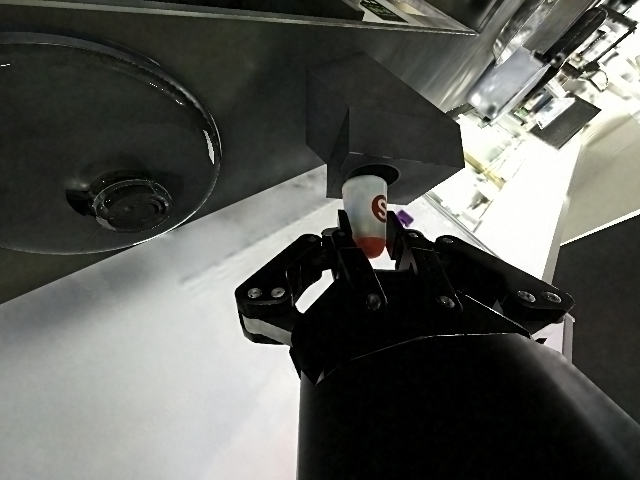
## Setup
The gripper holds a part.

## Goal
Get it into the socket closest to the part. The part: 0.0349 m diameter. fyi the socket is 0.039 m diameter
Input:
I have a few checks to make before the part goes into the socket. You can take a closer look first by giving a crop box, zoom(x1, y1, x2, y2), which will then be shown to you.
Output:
zoom(290, 160, 430, 300)
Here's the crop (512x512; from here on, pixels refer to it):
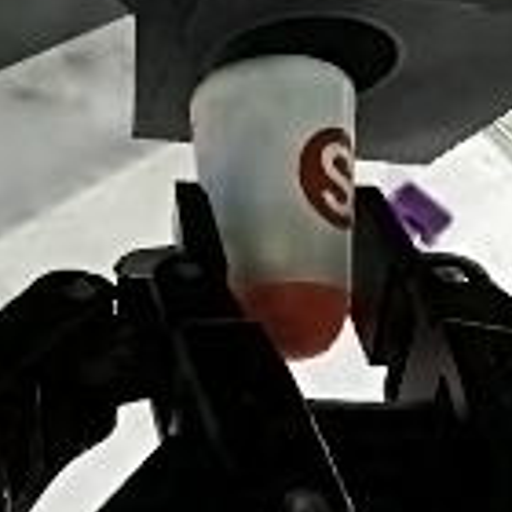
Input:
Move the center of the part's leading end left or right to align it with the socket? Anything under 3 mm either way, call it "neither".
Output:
right
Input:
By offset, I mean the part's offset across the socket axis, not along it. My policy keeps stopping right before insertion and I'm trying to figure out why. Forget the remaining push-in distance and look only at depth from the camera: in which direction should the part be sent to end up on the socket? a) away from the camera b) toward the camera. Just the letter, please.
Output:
b
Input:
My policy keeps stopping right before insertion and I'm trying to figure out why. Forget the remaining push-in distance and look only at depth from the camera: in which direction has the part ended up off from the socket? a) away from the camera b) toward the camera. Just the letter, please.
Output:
a
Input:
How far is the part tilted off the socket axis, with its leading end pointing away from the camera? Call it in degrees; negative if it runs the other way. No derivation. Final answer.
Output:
-1
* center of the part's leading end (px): [270, 88]
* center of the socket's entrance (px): [300, 67]
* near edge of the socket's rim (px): [301, 16]
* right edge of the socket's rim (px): [397, 59]
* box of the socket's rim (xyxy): [209, 16, 397, 107]
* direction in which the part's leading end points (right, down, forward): [0.01, -0.98, 0.20]
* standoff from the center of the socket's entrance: 3.1 mm
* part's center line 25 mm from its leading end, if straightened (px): [272, 197]
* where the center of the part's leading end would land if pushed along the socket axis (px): [270, 75]
